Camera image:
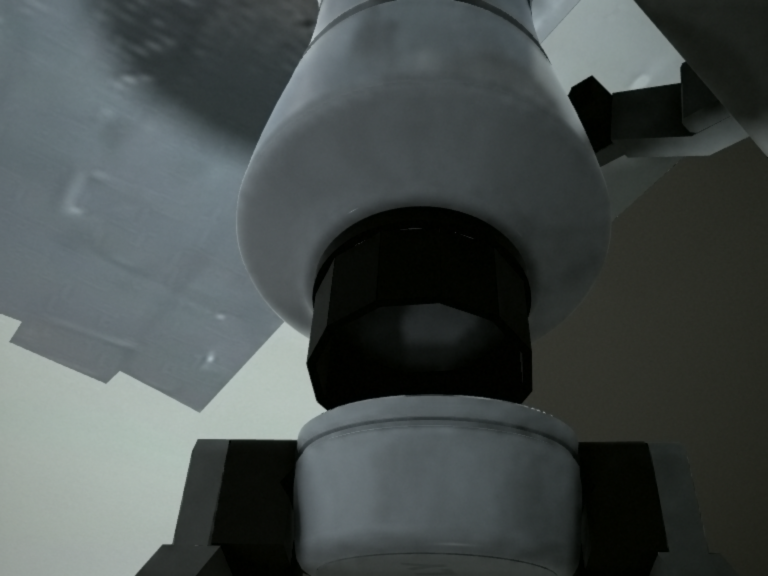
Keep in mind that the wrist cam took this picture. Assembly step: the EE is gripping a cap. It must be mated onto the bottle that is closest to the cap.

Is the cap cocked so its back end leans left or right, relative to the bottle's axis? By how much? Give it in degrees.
0 degrees

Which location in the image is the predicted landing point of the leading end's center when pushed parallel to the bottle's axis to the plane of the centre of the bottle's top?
(436, 388)

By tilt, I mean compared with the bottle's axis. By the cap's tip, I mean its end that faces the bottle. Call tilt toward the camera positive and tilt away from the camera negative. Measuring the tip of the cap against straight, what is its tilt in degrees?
+19°

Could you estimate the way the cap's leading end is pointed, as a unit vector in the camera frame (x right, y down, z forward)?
[0.03, -0.88, 0.47]

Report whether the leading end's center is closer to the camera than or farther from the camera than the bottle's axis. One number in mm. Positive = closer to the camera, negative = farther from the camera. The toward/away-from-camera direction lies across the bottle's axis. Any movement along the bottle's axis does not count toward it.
-2.7

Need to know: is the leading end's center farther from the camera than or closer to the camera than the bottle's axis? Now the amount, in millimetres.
2.7 mm farther

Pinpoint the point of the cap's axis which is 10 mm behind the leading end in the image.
(436, 512)

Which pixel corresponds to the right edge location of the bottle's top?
(535, 378)

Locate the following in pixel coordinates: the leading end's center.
(436, 443)

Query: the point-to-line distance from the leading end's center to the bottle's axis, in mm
3.7
